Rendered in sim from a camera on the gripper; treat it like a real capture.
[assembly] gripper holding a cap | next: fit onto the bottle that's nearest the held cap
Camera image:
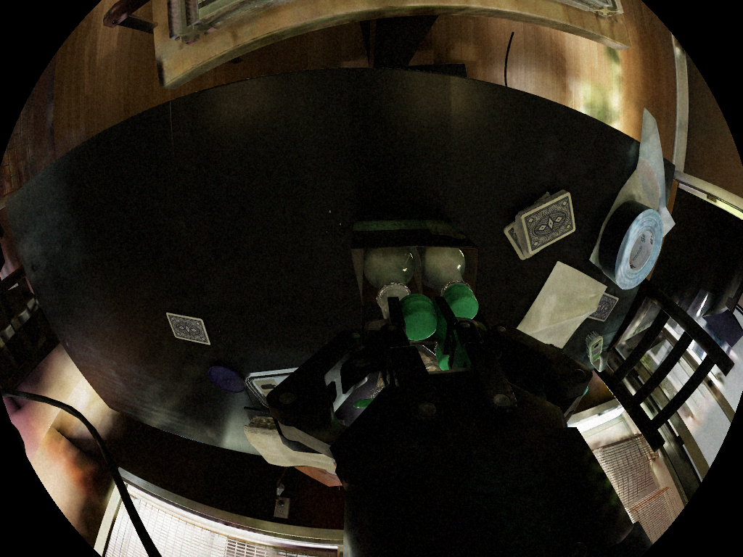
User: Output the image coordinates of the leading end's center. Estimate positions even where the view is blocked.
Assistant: (414, 309)
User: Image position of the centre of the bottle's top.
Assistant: (396, 311)
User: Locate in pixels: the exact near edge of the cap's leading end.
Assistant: (411, 293)
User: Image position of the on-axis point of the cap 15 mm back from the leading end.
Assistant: (417, 323)
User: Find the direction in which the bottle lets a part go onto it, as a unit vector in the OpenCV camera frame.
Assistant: [-0.01, -0.50, 0.86]
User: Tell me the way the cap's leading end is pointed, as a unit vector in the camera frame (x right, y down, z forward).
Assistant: [-0.02, -0.50, 0.87]
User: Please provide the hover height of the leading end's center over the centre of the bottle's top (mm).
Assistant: 10.2 mm
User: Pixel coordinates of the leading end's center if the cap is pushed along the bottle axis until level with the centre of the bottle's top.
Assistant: (412, 300)
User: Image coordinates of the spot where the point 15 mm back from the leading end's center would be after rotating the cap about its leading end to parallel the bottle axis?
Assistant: (417, 323)
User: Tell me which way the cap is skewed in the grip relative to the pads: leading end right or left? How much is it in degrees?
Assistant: 0 degrees
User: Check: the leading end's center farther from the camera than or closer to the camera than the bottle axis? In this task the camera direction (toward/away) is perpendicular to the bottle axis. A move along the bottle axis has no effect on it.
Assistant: Closer
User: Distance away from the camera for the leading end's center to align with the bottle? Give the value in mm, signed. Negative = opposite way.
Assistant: 6.7
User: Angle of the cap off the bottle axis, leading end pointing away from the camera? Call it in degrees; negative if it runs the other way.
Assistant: 0
